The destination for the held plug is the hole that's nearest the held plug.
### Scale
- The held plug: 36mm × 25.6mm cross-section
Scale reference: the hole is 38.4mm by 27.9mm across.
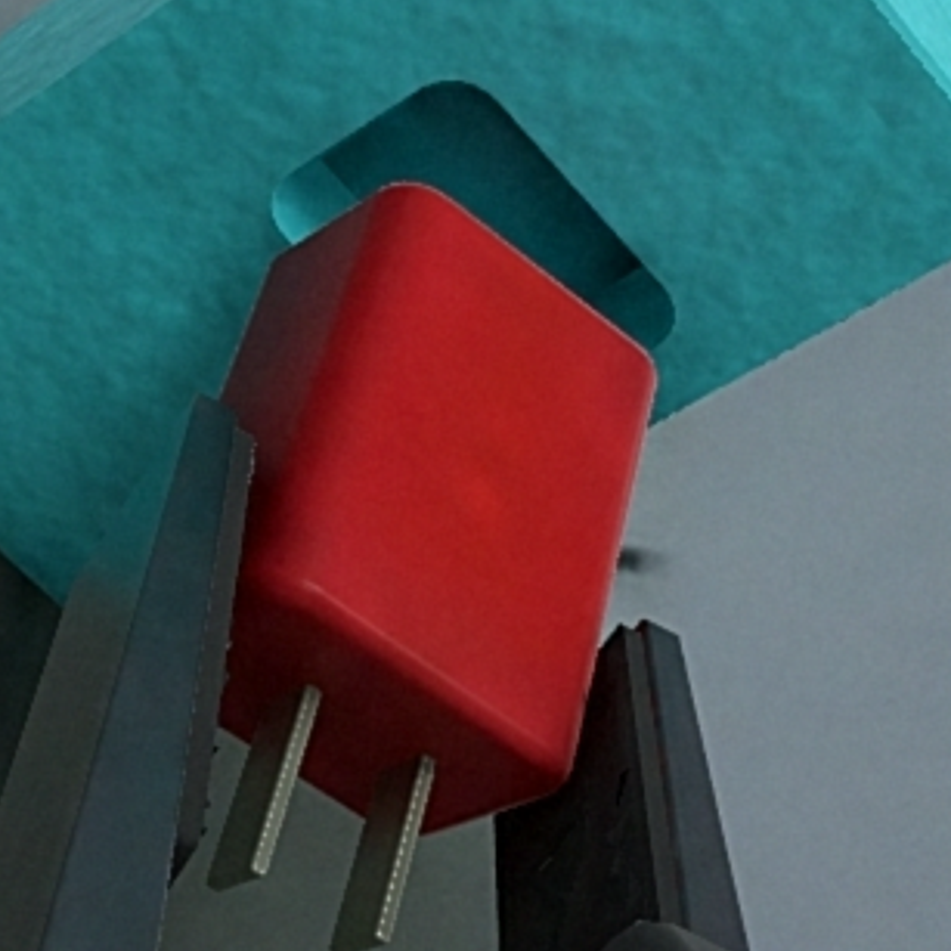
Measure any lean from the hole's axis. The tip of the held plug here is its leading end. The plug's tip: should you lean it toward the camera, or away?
away
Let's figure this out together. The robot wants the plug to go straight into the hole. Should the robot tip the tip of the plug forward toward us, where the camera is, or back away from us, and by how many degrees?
Back away from us, 15 degrees.
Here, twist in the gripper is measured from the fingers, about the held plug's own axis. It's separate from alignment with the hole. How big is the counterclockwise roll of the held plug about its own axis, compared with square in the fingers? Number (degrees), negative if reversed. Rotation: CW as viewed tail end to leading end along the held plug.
-12
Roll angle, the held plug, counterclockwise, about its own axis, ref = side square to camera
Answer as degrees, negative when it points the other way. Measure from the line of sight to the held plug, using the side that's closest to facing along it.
-31
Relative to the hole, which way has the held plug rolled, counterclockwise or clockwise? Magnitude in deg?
Counterclockwise, 7 deg
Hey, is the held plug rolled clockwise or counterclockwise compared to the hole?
Counterclockwise
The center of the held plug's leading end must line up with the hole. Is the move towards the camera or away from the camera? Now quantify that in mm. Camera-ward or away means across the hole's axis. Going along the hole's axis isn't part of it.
Towards, 1.8 mm
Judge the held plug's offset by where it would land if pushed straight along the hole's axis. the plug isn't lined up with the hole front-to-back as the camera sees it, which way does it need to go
forward, toward the camera
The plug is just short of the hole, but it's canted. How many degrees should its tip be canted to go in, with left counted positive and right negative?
+5°
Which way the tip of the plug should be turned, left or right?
It should be turned to the left.
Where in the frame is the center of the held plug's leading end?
(465, 313)
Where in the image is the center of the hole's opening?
(474, 262)
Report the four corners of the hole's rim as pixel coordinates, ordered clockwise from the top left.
(249, 199), (462, 60), (696, 324), (485, 444)
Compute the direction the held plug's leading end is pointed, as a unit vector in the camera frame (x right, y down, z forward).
[0.21, -0.68, 0.70]
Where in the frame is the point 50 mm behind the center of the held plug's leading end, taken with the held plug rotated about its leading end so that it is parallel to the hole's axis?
(400, 680)
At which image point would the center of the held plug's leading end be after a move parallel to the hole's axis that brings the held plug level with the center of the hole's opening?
(472, 276)
